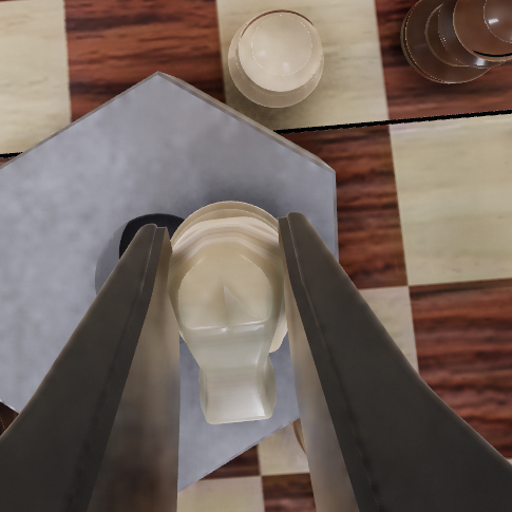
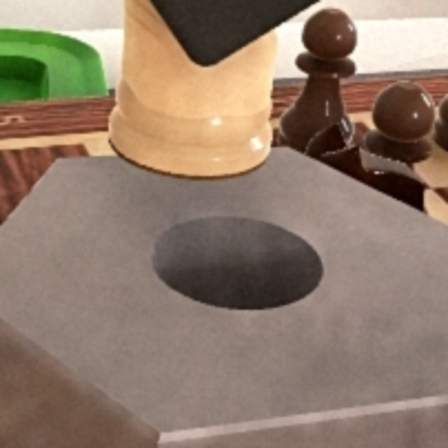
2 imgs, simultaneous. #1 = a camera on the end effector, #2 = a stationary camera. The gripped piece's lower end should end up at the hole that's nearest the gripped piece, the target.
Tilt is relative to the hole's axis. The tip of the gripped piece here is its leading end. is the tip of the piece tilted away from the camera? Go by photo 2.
no

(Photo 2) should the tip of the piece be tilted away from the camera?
yes

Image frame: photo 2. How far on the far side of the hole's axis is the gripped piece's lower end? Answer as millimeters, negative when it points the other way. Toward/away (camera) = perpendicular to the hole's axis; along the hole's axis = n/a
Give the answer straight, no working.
9.2
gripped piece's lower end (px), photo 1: [231, 268]
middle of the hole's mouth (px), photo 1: [158, 279]
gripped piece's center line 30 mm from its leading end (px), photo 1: [230, 334]
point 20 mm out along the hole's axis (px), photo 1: [139, 313]
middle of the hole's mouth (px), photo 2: [237, 260]
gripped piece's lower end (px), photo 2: [189, 143]
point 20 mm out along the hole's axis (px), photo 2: [257, 89]
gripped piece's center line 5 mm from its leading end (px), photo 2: [193, 102]
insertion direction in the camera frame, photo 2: [-0.12, 0.89, 0.43]
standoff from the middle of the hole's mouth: 8.7 mm
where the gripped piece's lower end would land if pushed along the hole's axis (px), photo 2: [183, 212]
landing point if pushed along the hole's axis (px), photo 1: [232, 257]
